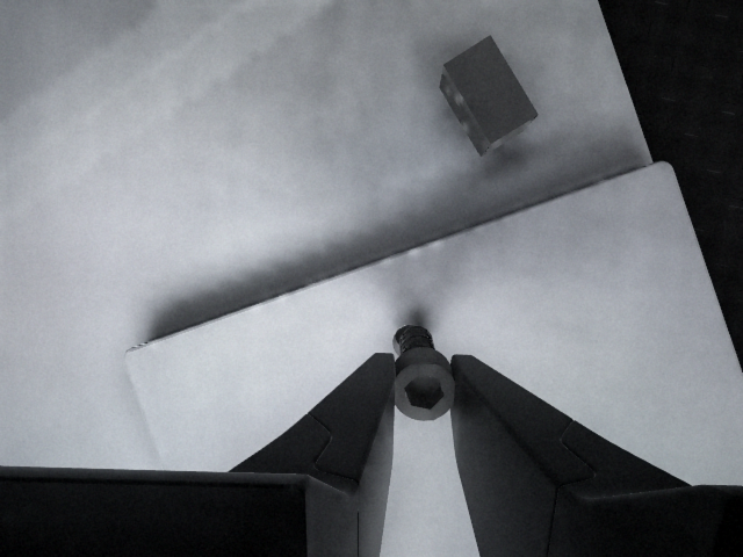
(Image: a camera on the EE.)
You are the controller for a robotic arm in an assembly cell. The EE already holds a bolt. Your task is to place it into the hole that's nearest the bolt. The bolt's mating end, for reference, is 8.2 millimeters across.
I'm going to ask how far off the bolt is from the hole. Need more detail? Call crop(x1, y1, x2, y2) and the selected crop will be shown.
crop(350, 300, 470, 420)
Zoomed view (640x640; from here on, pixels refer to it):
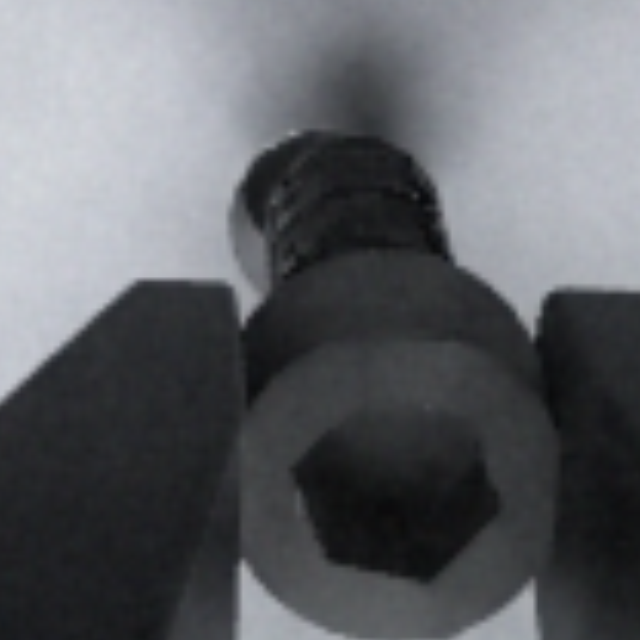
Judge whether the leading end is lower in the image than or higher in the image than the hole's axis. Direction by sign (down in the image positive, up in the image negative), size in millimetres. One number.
-1
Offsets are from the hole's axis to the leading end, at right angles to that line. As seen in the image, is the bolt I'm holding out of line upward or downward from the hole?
upward
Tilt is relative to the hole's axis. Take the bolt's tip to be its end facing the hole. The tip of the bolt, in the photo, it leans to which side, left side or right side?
left
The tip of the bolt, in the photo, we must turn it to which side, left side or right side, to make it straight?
right
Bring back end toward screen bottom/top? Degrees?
Toward screen top, 11°
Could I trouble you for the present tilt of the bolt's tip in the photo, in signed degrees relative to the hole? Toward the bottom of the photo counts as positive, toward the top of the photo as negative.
-11°
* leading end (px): x=351, y=216
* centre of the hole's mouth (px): x=324, y=223
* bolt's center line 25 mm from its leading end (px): x=390, y=451
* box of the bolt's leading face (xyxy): [264, 132, 439, 299]
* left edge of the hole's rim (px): x=231, y=222
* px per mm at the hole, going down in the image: 20.6
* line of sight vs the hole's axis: 10°
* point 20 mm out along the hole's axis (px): x=326, y=307
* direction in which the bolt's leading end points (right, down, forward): [0.03, -0.23, 0.97]
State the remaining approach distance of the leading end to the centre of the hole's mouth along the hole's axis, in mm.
Can't tell exactly when looking along the axis: roughly 1 to 16 mm. A side view would settle it.
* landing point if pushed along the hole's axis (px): x=350, y=200
